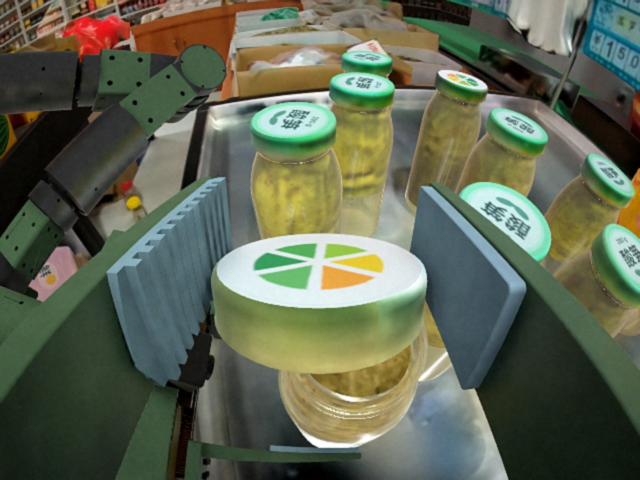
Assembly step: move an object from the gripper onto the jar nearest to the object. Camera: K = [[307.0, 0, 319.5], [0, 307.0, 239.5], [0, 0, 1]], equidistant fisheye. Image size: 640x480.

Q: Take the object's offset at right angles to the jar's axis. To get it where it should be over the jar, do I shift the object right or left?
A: right
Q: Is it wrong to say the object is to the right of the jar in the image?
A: Yes
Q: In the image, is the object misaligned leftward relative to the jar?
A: Yes
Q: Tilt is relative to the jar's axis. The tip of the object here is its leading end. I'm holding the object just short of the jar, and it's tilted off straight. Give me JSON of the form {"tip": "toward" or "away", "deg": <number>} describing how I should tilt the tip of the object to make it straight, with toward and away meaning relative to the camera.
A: {"tip": "away", "deg": 33}
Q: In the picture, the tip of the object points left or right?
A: right
